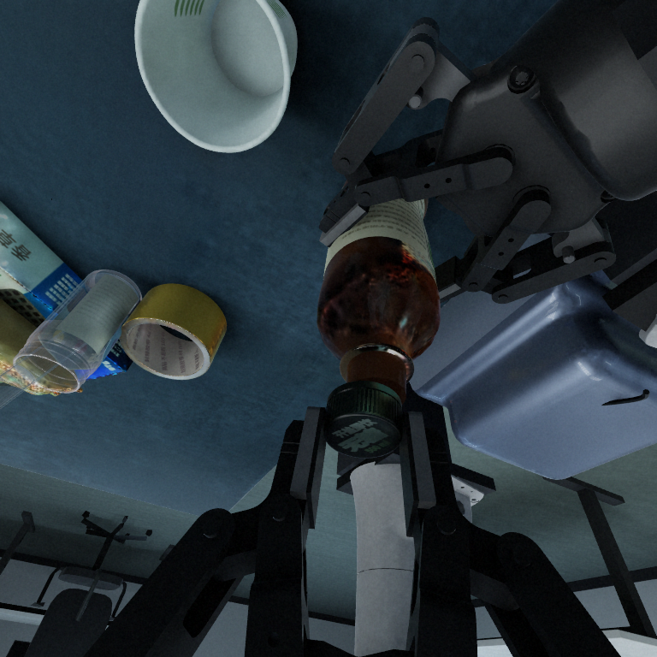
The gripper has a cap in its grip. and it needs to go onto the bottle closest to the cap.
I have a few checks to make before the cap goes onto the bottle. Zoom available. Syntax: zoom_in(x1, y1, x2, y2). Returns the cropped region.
zoom_in(290, 330, 440, 480)
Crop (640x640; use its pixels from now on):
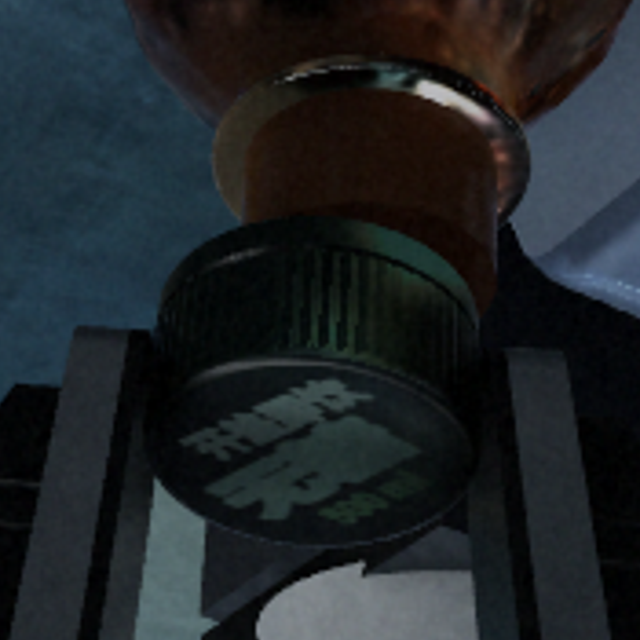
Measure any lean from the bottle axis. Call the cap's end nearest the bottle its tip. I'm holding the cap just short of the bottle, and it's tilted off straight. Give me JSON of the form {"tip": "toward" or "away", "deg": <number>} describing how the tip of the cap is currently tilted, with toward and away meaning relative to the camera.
{"tip": "away", "deg": 4.0}
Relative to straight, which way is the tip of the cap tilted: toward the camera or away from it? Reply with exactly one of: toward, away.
away
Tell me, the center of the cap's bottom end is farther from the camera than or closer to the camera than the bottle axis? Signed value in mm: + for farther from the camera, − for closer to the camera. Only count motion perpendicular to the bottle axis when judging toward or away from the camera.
1.9
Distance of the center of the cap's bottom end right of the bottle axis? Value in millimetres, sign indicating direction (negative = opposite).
-4.8
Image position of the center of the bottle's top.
(366,283)
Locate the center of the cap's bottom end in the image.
(316,320)
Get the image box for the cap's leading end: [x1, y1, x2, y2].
[158, 213, 477, 415]
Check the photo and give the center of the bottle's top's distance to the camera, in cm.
15.5 cm
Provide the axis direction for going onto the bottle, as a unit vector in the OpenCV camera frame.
[0.09, -0.69, 0.72]
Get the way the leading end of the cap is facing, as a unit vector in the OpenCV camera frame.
[0.09, -0.64, 0.76]
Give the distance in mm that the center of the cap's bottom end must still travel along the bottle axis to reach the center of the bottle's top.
3.2 mm
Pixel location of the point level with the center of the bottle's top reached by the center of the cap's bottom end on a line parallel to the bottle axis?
(316,293)
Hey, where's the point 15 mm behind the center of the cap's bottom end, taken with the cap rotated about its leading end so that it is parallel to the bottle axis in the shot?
(313,461)
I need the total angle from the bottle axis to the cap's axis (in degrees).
4.0 degrees
